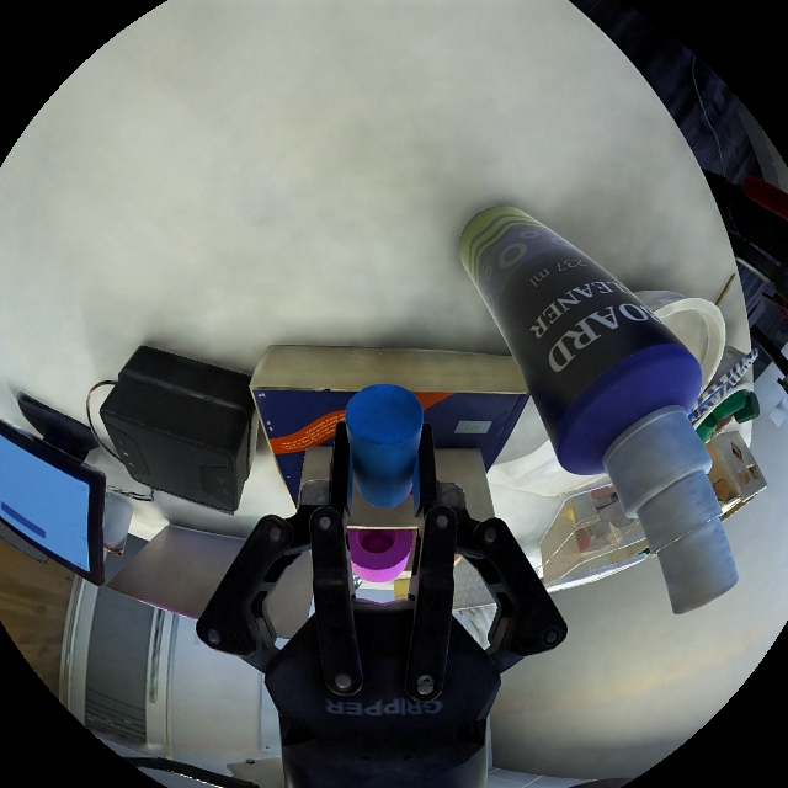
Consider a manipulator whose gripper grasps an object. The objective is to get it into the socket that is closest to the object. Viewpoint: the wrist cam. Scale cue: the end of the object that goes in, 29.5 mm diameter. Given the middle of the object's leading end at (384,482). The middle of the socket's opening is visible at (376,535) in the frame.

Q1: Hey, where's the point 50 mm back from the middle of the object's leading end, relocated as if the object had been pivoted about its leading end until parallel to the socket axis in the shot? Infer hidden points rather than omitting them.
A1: (385,421)
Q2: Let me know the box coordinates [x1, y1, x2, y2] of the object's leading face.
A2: [356, 458, 412, 508]
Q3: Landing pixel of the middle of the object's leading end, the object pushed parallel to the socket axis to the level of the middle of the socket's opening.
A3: (383,541)
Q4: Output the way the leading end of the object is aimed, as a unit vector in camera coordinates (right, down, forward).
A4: [-0.02, 0.66, 0.75]
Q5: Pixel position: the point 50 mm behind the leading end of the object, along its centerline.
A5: (383,426)
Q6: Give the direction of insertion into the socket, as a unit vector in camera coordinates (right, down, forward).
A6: [-0.03, 0.70, 0.71]
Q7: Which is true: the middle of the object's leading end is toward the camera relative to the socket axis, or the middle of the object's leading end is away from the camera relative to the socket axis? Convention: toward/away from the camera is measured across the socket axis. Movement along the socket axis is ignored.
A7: toward
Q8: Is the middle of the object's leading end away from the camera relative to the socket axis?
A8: no
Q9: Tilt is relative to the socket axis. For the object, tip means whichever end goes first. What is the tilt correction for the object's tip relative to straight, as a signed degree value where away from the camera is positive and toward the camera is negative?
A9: -3°
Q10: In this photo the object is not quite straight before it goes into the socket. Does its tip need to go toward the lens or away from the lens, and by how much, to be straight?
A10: Toward the lens, 3°
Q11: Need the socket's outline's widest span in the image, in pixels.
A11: 38 px
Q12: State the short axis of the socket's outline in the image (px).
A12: 35 px
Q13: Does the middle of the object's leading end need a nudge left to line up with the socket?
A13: yes
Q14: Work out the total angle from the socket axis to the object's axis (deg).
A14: 3°
